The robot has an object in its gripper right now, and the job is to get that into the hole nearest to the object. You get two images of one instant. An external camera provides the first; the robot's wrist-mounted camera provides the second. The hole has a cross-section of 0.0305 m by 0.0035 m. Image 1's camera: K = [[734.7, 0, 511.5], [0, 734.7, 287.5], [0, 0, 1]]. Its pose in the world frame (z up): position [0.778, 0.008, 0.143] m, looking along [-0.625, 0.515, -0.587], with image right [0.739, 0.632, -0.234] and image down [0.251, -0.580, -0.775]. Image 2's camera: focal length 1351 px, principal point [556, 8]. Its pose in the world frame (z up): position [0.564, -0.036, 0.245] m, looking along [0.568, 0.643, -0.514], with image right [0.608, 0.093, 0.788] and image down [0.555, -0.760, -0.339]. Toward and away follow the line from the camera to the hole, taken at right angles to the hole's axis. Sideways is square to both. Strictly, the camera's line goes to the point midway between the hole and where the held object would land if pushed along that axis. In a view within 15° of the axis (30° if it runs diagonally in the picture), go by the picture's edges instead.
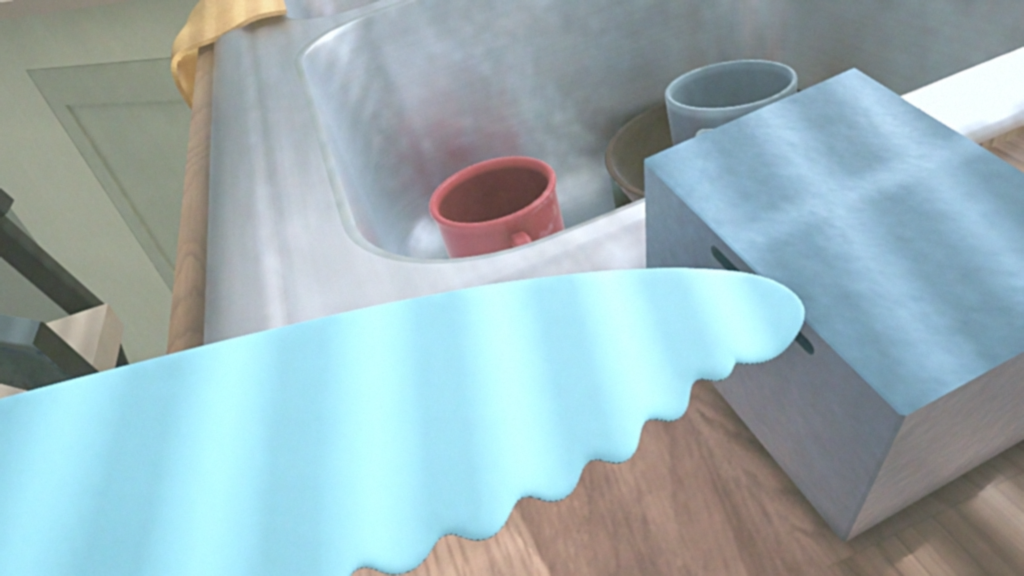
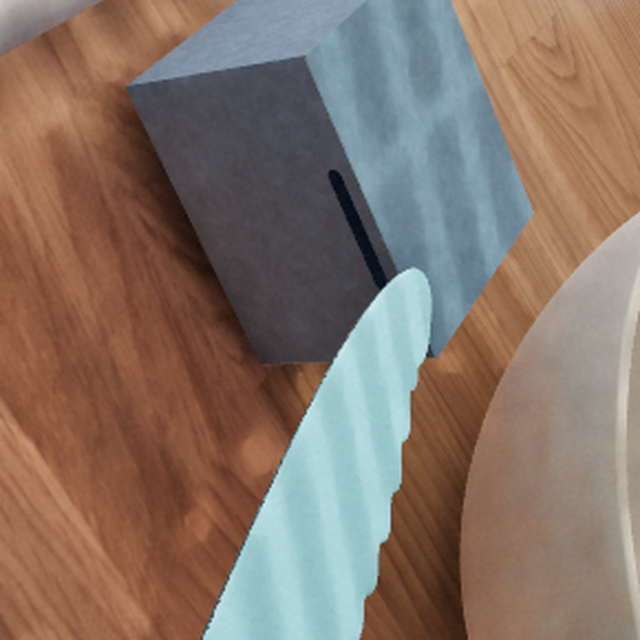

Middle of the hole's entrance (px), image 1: [758, 296]
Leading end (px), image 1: [797, 298]
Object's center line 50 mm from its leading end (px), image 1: [514, 367]
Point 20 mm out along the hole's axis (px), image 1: [668, 341]
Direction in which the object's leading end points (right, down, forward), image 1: [0.93, -0.19, 0.32]
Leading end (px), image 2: [426, 284]
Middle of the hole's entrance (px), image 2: [358, 231]
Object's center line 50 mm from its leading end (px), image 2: [359, 434]
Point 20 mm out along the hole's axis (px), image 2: [310, 288]
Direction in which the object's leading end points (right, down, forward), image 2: [0.14, -0.33, 0.93]
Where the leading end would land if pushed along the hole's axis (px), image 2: [433, 274]
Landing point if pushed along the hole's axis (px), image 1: [814, 290]
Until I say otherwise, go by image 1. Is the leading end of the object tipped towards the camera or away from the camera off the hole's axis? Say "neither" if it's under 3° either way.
Away
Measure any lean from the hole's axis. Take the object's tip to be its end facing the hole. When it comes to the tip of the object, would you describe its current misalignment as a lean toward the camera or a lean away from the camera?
Away
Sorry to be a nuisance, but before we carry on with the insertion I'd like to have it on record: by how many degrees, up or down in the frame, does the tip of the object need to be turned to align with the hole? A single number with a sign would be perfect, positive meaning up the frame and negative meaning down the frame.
+10°
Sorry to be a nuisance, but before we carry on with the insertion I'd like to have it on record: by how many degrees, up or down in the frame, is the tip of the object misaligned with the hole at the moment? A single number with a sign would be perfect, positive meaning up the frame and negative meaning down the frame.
-10°
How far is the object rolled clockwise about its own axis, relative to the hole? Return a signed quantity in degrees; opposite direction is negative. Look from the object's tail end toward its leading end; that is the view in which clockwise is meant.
+6
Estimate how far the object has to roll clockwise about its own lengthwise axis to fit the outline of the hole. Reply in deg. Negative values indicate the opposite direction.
-6
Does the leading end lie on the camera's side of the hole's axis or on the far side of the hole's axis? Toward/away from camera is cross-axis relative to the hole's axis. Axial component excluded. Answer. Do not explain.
Camera's side
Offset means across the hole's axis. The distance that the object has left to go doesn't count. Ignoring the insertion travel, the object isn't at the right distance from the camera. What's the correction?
Move it farther from the camera.
